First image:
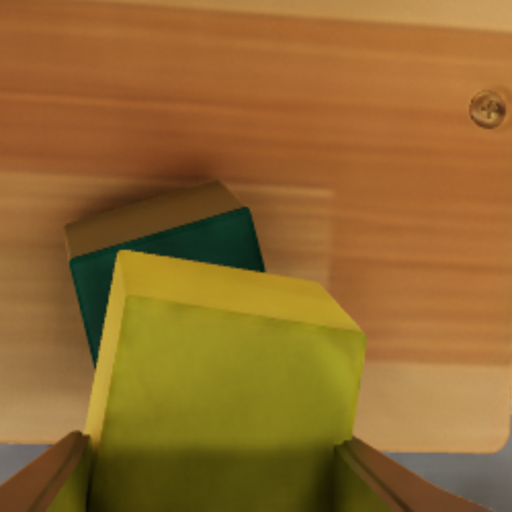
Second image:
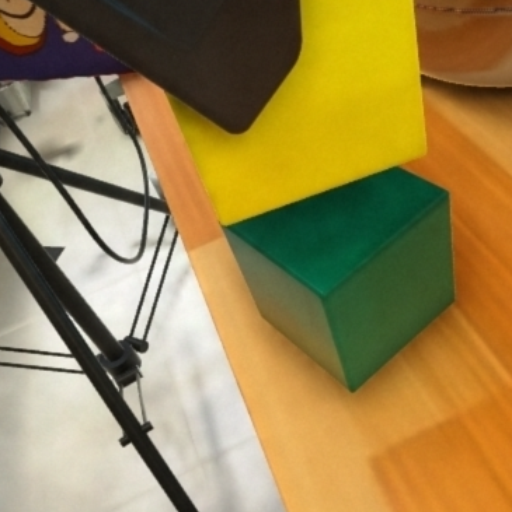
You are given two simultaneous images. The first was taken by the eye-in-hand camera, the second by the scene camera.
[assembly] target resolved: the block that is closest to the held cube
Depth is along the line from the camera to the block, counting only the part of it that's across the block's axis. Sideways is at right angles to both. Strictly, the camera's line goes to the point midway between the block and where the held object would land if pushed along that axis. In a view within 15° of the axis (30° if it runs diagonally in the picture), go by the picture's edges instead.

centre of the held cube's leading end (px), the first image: (201, 371)
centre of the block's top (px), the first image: (183, 326)
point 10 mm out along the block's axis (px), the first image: (192, 345)
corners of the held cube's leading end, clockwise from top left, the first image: (118, 247), (320, 281), (285, 497), (77, 466)
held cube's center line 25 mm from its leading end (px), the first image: (222, 434)
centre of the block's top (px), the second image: (328, 203)
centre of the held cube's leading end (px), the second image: (299, 140)
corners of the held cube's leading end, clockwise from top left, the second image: (194, 127), (359, 69), (429, 156), (222, 229)
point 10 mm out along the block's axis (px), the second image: (316, 156)
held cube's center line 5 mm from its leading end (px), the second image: (291, 111)
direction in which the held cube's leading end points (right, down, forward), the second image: [0.22, 0.68, 0.70]
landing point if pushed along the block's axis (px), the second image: (319, 211)
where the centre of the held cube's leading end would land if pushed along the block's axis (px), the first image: (188, 341)

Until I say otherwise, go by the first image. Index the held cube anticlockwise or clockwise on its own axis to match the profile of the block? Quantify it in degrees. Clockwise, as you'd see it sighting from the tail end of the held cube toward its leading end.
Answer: anticlockwise, 24°

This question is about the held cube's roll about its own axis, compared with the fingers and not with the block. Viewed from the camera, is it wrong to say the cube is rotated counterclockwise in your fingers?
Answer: Yes

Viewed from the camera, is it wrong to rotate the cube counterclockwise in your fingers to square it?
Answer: No

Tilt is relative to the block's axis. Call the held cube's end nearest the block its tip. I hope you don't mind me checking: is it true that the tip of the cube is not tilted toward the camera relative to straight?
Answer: Yes

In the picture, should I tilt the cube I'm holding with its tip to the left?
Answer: Yes

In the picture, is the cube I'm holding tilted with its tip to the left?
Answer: No

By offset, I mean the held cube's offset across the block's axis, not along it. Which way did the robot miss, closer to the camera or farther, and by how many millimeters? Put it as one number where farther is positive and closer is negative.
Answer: +2 mm

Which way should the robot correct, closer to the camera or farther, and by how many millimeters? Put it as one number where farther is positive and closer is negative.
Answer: -2 mm

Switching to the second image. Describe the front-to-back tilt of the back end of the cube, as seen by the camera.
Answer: Leaning away from the camera
